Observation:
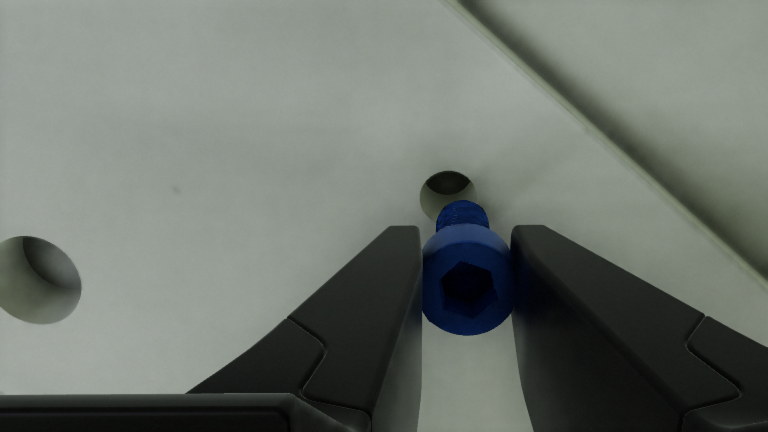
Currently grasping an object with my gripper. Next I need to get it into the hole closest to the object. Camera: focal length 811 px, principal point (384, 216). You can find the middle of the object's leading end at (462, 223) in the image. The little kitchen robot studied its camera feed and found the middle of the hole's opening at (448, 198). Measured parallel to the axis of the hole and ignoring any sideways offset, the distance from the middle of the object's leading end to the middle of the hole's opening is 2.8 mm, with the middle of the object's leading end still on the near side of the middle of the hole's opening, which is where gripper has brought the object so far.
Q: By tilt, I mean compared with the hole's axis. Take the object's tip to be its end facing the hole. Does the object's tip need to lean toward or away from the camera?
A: It needs to lean toward the camera.
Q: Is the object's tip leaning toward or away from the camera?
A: It's leaning away from the camera.
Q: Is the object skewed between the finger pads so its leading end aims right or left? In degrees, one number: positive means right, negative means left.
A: 3
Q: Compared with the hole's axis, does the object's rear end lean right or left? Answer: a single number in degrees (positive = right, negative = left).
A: 0
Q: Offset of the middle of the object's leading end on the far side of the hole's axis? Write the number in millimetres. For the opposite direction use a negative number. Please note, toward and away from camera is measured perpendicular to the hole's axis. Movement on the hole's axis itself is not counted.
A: 3
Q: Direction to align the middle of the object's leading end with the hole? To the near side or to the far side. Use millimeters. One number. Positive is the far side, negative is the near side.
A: -3
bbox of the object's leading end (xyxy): [436, 198, 488, 248]
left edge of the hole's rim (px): (420, 199)
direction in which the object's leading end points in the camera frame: [0.07, -0.29, 0.96]
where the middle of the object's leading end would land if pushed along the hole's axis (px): (461, 217)
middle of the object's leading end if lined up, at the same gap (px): (448, 204)
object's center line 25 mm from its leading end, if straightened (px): (467, 295)
